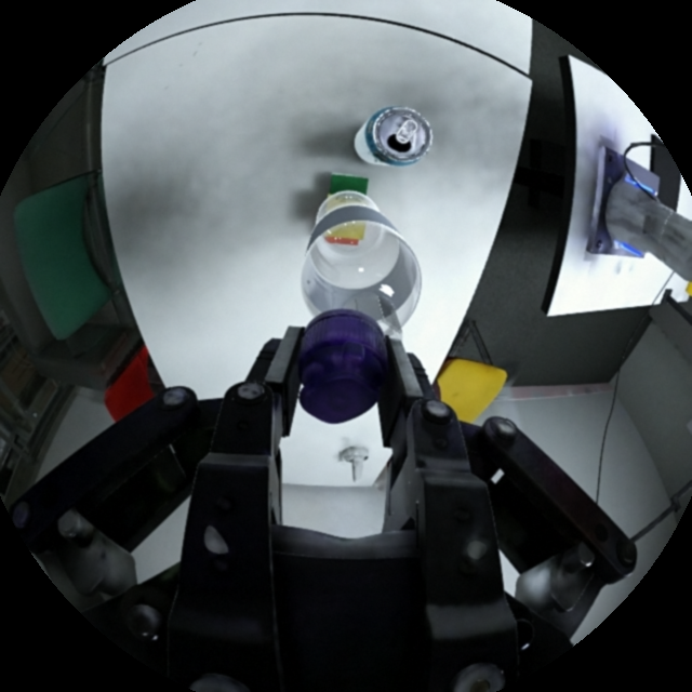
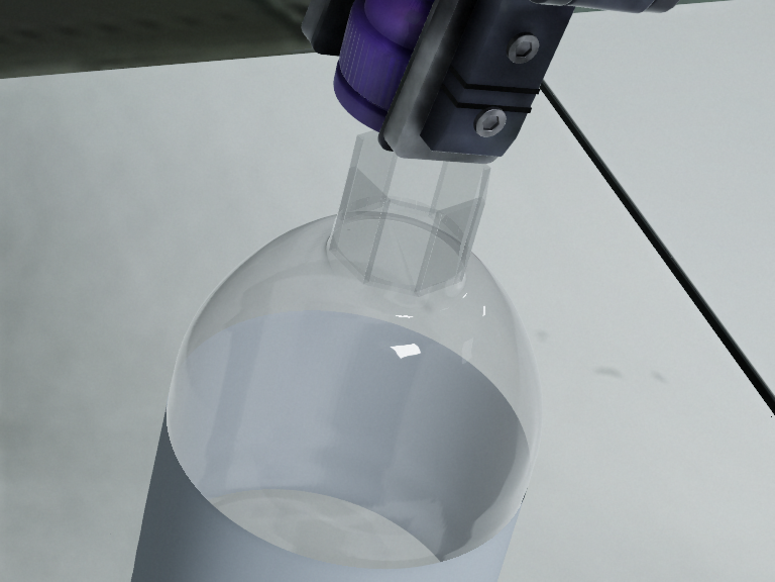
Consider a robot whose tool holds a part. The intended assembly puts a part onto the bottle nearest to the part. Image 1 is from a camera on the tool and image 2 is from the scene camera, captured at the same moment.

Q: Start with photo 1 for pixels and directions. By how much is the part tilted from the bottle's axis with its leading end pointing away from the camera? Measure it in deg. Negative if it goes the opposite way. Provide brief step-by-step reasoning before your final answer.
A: Leading end at (343, 344)
20 mm back along its center line: (341, 383)
If it were straight, that would be at (345, 383)
The difference has a component of 0.8 px nearer to the camera
At about 2.03 px/mm, that's 0.8 / 2.03 = 0.4 mm
Its tail end leans asin(0.4 / 20) = 1° that way, so its leading end points further from the camera
Final answer: 1
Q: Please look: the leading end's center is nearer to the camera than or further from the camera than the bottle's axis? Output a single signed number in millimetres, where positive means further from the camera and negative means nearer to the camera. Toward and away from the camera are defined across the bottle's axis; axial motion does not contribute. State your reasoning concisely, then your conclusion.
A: Photo 1: leading end at (343, 344), bottle at (372, 345)
Photo 2: leading end at (419, 98), bottle at (421, 167)
Let g be the gap along the axis, d the offset away from photo 1's camera, and s the offset to the right in photo 1
s ≈ -11.5 mm
In photo 1 it looks -2.5 mm out along the axis: 0.66 g + 0.75 d + 0.06 s = -2.5
In photo 2 it looks 12.1 mm out along the axis: 0.81 g - 0.43 d - 0.4 s = 12.1
Solving: g = 5.4 mm, d = -7.2 mm
Final answer: -7.2
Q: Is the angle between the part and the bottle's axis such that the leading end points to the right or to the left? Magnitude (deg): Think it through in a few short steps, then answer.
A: Leading end at (343, 344)
20 mm back along its center line: (341, 383)
If it were straight, that would be at (345, 383)
The difference has a component of 3.8 px to the left
At about 3.06 px/mm, that's 3.8 / 3.06 = 1.2 mm
Its tail end leans asin(1.2 / 20) = 3° that way, so its leading end points to the right
Final answer: right, 3 degrees
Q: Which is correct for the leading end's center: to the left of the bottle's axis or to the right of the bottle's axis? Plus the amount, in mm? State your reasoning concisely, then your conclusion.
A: Leading end at (343, 344), bottle at (372, 345)
Gap along the axis ≈ 5.4 mm
Pushed straight on, it lands at (343, 335)
Its miss has a component of 28.4 px to the left
Scale that way ≈ 2.46 px/mm
Offset = 28.4 / 2.46 = 11.5 mm
Final answer: left, 11.5 mm
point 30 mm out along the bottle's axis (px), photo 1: (382, 404)
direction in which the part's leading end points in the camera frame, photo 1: [0.03, -0.64, 0.77]
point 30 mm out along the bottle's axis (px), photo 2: (457, 31)
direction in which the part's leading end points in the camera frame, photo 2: [-0.18, 0.80, 0.58]
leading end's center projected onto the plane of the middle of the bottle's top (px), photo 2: (413, 121)
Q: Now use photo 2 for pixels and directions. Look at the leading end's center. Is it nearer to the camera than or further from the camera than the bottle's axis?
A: further
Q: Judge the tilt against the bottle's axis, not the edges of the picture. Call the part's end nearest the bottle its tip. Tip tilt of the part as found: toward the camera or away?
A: As found, the tip is tilted 3° toward the camera.
